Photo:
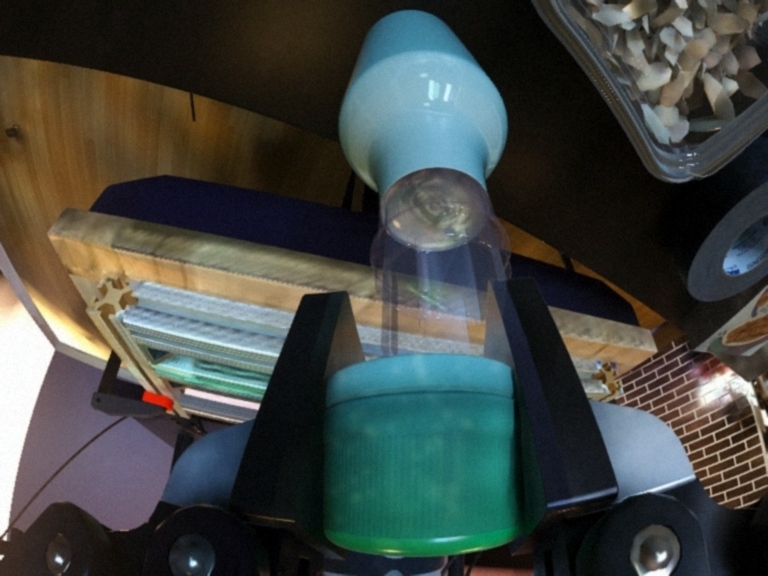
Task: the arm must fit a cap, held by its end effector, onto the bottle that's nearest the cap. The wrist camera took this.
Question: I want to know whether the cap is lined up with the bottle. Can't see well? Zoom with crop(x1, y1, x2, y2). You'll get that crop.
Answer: crop(250, 206, 620, 576)
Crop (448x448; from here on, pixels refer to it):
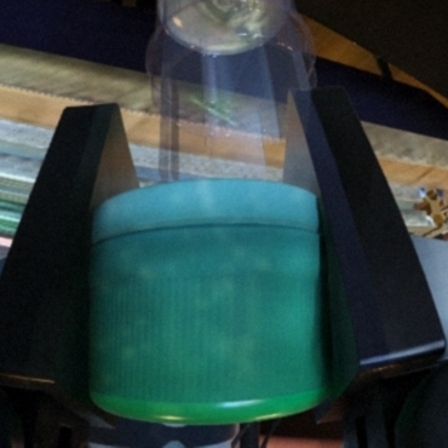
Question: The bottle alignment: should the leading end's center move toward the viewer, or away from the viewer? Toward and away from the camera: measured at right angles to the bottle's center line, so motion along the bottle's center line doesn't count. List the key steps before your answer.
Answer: Leading end at [208, 220], bottle at [242, 181]
Gap along the axis ≈ 5.5 mm
Pushed straight on, it lands at [206, 177]
Its miss has a component of 6.5 px toward the viewer
Scale that way ≈ 3.74 px/mm
Offset = 6.5 / 3.74 = 1.7 mm
Final answer: Away
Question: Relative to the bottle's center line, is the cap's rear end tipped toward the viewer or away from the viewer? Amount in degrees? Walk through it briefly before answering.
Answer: Leading end at [208, 220]
20 mm back along its center line: [211, 401]
If it were straight, that would be at [210, 402]
The difference has a component of 1.0 px away from the viewer
At about 0.71 px/mm, that's 1.0 / 0.71 = 1.4 mm
Its rear end leans asin(1.4 / 20) = 4° that way, so its leading end points toward the viewer
Final answer: Away, 4°
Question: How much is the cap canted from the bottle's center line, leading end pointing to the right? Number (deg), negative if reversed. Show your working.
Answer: Leading end at [208, 220]
20 mm back along its center line: [211, 401]
If it were straight, that would be at [210, 402]
The difference has a component of 0.1 px to the right
At about 10.13 px/mm, that's 0.1 / 10.13 = 0.0 mm
Its rear end leans asin(0.0 / 20) = 0° that way
Final answer: 0
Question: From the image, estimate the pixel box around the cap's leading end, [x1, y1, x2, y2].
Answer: [92, 176, 323, 247]
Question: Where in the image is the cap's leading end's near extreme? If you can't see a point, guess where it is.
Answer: [199, 176]
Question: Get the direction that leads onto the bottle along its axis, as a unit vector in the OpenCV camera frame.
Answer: [0.02, -0.79, 0.61]
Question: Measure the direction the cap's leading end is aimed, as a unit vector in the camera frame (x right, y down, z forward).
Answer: [0.01, -0.83, 0.55]
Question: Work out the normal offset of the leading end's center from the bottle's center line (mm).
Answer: 4.6 mm
